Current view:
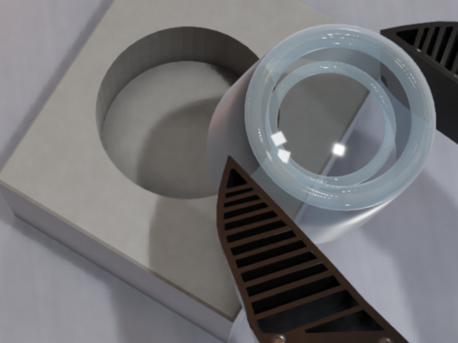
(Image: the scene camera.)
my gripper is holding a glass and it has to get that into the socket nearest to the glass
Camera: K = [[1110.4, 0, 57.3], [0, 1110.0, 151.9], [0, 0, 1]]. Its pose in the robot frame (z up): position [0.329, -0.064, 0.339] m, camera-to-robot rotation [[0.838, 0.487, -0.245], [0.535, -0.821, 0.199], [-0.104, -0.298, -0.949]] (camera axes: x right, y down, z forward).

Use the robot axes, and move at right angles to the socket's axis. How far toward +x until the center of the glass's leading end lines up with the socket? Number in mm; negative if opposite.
-33.6
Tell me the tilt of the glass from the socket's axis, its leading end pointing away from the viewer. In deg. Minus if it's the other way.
5
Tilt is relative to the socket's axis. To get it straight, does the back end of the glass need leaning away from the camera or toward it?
Away from the camera
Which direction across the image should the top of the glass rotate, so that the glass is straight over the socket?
Left
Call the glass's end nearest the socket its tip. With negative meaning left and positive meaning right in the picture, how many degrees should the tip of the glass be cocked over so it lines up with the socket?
7°
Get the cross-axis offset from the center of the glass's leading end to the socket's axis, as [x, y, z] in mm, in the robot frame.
[-33.6, -2.1, 0.0]
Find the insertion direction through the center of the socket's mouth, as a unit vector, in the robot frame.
[0.00, 0.00, -1.00]
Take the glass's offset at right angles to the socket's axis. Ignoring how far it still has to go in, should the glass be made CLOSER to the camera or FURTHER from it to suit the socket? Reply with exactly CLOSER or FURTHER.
FURTHER
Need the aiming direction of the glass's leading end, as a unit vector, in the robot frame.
[-0.15, 0.04, -0.99]
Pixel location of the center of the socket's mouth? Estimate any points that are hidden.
(186, 110)
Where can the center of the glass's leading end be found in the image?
(301, 150)
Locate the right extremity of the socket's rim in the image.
(278, 125)
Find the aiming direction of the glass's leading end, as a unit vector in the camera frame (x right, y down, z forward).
[0.00, 0.19, 0.98]
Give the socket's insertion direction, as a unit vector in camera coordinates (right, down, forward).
[0.10, 0.30, 0.95]
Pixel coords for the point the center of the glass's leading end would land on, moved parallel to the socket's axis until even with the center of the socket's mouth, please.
(296, 163)
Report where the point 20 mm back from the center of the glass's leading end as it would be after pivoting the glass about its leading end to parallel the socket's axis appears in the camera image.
(309, 125)
